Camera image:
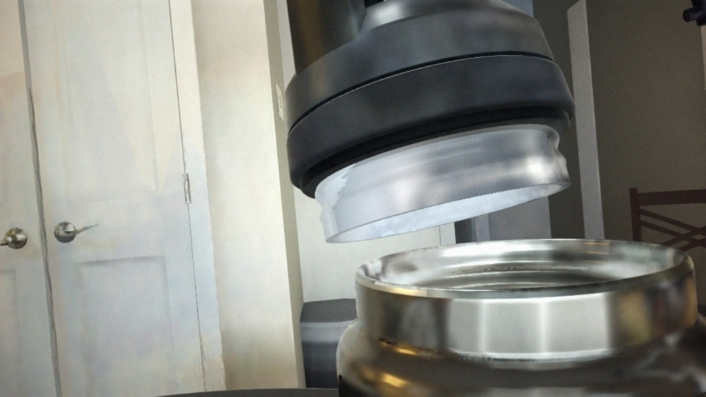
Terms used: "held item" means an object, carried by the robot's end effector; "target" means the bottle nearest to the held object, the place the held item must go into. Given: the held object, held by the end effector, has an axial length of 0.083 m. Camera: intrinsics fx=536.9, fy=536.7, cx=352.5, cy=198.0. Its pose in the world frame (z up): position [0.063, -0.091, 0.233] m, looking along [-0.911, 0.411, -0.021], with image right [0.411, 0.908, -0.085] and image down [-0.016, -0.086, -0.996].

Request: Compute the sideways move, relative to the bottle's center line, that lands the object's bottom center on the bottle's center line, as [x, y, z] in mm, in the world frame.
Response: [24.4, 0.7, 0.0]
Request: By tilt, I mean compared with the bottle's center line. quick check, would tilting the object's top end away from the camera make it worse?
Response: yes
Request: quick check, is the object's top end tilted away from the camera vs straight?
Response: yes
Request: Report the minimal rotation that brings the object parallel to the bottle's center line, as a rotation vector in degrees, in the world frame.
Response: [-3, 12, 0]
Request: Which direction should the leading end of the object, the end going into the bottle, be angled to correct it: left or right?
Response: left
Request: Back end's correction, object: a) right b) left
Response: a
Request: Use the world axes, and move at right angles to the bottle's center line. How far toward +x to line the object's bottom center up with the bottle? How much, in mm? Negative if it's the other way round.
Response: 24.4
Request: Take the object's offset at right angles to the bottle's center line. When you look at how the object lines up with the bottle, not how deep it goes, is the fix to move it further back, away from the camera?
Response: No
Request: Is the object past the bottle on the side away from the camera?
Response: Yes
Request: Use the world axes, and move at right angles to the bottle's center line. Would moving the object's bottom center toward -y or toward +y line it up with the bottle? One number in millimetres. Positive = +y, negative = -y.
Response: 0.7
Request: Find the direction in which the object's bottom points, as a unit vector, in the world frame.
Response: [0.21, 0.05, -0.98]
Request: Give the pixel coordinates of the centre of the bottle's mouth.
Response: [508, 258]
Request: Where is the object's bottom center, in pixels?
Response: [444, 216]
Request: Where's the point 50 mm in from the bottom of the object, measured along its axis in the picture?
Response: [403, 50]
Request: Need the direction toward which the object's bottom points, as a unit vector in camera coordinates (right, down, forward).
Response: [0.21, 0.97, -0.15]
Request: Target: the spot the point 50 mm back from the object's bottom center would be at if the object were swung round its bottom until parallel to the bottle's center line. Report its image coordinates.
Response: [429, 36]
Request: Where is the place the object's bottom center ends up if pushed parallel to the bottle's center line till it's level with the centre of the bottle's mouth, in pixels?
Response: [447, 250]
